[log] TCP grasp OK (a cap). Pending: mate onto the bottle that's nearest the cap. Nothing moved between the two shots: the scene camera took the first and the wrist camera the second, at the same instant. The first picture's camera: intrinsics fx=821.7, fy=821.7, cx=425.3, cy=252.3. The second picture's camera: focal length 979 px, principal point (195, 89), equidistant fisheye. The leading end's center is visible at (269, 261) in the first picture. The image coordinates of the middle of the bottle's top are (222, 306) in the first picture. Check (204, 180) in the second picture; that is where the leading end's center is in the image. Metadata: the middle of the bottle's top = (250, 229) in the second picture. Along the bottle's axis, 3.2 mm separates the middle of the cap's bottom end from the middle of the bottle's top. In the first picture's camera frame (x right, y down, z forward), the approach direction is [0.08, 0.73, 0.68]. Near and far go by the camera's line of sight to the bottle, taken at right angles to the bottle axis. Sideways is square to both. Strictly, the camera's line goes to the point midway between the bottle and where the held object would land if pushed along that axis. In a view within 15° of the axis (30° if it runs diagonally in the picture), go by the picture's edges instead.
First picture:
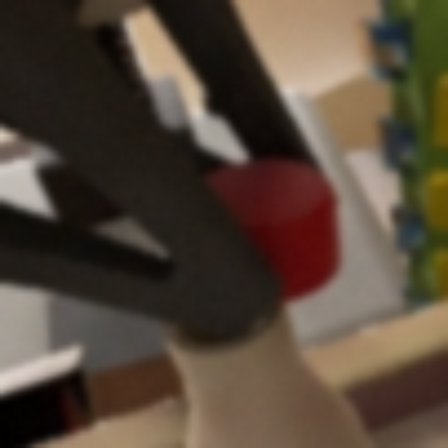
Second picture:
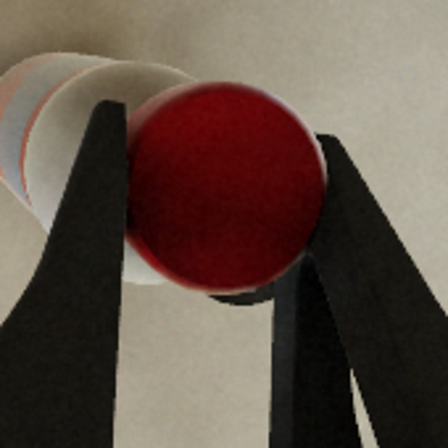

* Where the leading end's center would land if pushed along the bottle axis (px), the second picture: (196, 176)
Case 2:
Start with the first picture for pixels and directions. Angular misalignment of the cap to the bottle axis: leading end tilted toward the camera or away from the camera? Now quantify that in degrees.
6.3° toward
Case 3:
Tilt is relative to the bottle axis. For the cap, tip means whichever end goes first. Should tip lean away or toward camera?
away
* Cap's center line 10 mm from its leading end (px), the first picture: (263, 212)
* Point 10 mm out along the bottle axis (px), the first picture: (206, 264)
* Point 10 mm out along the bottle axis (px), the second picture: (281, 245)
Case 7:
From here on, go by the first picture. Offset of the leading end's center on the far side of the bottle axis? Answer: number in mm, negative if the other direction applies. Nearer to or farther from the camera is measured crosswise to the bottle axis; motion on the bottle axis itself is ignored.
4
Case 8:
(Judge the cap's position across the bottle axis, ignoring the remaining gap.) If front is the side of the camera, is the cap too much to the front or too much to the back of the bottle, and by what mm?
Too much to the back, 4 mm.
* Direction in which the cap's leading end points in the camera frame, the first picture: [-0.01, 0.82, 0.57]
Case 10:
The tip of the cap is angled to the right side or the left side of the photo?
It is angled to the left side.
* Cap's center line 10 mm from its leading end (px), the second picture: (220, 187)
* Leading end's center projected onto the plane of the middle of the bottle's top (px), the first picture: (273, 274)
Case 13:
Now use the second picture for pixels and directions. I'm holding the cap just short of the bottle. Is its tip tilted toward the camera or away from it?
Away from the camera.
